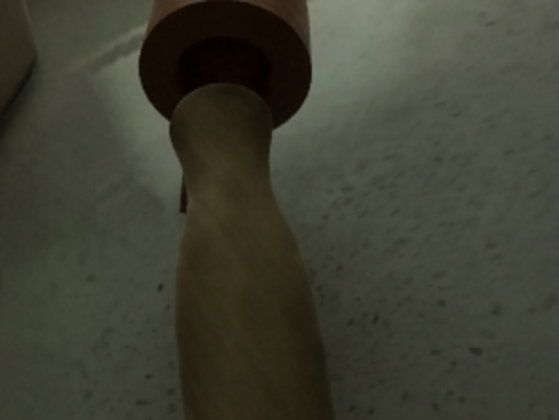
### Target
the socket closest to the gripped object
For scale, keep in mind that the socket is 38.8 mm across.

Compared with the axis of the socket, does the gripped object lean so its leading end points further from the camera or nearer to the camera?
Further
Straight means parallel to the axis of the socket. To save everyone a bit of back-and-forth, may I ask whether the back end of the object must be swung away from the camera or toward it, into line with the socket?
Away
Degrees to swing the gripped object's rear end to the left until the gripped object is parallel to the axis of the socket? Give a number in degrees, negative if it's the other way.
8
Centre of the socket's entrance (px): (224, 78)
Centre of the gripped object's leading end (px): (219, 118)
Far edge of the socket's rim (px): (220, 115)
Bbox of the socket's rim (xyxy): [175, 35, 273, 115]
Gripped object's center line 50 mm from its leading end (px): (232, 219)
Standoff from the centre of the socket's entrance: 21 mm
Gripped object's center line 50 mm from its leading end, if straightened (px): (208, 222)
